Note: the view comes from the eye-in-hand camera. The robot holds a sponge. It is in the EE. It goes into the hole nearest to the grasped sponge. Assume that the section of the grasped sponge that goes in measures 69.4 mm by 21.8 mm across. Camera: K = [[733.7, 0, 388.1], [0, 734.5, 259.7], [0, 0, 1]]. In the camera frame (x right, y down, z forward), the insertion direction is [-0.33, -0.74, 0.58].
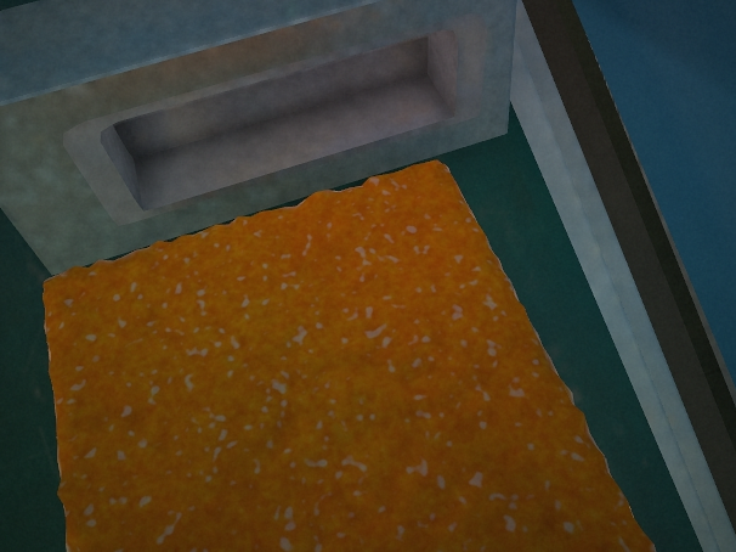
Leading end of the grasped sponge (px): [261, 245]
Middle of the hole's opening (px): [293, 121]
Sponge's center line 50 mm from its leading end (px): [347, 522]
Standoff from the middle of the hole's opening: 28.5 mm
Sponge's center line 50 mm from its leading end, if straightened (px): [346, 515]
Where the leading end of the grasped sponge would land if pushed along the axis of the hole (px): [227, 140]
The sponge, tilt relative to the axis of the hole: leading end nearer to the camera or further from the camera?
Nearer
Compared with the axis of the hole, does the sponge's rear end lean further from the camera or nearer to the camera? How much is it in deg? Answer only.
Further, 3 degrees
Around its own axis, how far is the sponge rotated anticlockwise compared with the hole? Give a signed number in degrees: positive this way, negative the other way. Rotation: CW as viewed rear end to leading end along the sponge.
-1
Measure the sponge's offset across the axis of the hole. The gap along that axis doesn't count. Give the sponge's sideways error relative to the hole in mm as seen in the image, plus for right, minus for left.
-13.5 mm
